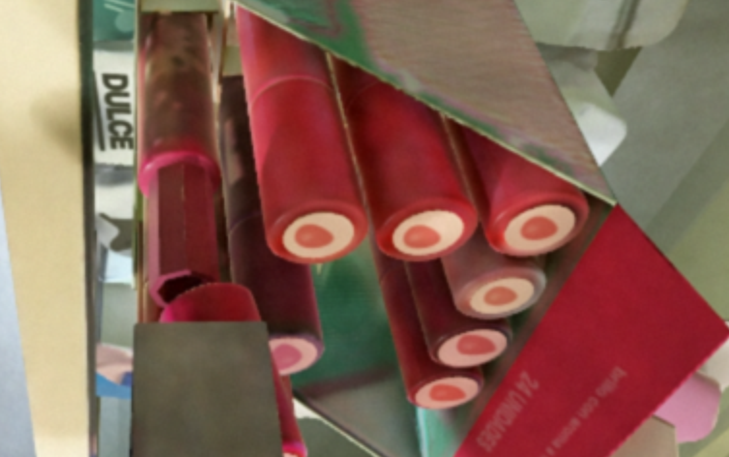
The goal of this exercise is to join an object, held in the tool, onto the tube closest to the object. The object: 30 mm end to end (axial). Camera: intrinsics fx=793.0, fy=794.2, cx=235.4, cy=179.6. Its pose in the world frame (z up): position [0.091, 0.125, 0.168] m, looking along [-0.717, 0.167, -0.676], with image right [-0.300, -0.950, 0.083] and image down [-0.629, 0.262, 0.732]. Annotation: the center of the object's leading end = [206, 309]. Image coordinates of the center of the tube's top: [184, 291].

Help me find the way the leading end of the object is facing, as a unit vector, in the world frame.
[0.09, 0.17, -0.98]
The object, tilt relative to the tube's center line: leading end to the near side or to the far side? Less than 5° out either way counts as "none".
none
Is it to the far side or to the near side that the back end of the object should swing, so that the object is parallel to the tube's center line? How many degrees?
Near side, 2°
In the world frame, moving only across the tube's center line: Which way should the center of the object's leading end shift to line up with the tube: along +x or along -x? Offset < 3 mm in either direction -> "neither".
neither
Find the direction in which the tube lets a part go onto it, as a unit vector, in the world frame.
[0.00, 0.00, -1.00]
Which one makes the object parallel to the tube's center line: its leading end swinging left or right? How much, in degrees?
Right, 11°
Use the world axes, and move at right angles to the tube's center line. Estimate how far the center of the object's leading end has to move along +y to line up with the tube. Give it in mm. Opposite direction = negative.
+3.6
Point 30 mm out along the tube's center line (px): [192, 452]
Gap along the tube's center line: 4.6 mm
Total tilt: 11°
